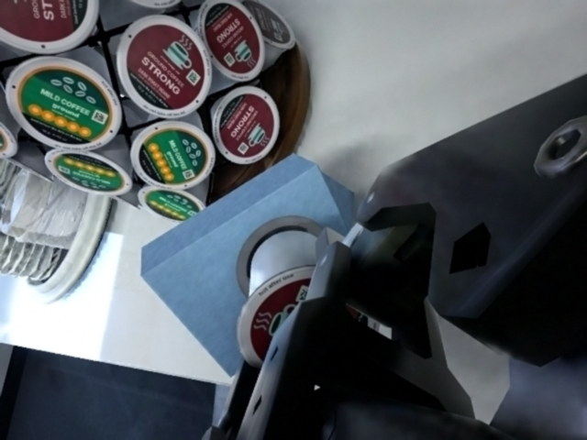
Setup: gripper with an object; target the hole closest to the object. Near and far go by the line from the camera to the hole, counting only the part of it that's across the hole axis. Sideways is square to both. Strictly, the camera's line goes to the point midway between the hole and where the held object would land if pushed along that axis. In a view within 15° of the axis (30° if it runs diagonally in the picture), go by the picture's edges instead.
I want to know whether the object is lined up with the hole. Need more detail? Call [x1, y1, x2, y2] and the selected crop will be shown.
[170, 170, 340, 340]
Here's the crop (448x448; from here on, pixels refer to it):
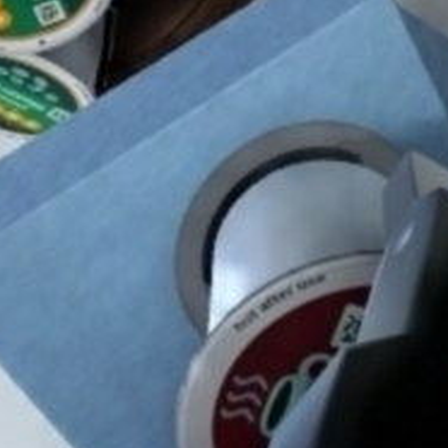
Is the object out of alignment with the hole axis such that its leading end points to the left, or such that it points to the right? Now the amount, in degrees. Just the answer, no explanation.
right, 11°
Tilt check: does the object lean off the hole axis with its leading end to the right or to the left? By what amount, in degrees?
right, 11°
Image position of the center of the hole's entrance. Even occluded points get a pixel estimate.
(308, 250)
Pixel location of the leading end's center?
(318, 252)
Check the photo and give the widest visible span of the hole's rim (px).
219 px
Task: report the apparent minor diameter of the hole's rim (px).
185 px
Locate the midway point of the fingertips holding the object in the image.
(362, 356)
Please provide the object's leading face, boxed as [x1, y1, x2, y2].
[214, 156, 419, 339]
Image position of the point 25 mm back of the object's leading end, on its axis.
(343, 335)
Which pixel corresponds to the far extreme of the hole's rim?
(363, 318)
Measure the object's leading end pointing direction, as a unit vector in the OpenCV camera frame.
[-0.15, -0.38, 0.91]
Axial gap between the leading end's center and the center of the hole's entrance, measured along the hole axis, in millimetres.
7 mm
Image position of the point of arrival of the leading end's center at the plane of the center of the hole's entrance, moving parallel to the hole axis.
(304, 234)
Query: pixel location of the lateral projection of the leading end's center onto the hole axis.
(322, 267)
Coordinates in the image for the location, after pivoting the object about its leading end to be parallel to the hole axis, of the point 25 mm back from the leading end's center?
(377, 324)
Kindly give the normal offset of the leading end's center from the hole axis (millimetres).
3 mm
